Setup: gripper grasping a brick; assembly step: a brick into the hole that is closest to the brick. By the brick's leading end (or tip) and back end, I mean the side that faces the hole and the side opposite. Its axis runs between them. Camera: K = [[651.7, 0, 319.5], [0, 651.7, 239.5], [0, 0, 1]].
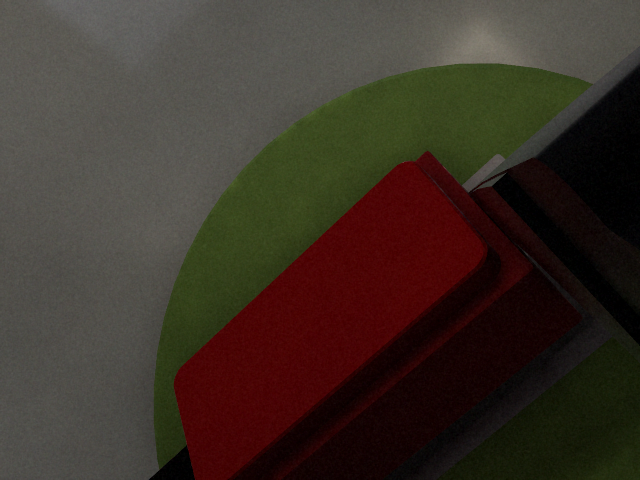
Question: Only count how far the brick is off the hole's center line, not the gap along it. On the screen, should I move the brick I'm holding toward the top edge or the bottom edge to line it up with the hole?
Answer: top
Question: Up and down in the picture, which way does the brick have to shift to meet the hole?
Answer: Up
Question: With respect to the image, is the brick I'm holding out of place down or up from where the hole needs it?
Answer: down
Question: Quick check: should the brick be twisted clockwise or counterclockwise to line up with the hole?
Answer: counterclockwise
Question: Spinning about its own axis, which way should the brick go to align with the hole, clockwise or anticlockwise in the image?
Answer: It should go anticlockwise.
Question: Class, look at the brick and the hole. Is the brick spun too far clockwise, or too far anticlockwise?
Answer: clockwise
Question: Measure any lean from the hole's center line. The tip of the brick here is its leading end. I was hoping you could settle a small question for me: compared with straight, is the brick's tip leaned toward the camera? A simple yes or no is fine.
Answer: Yes
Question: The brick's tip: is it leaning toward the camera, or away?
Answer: toward
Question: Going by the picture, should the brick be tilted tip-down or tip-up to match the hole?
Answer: tip-up
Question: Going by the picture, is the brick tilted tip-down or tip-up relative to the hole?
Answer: tip-down
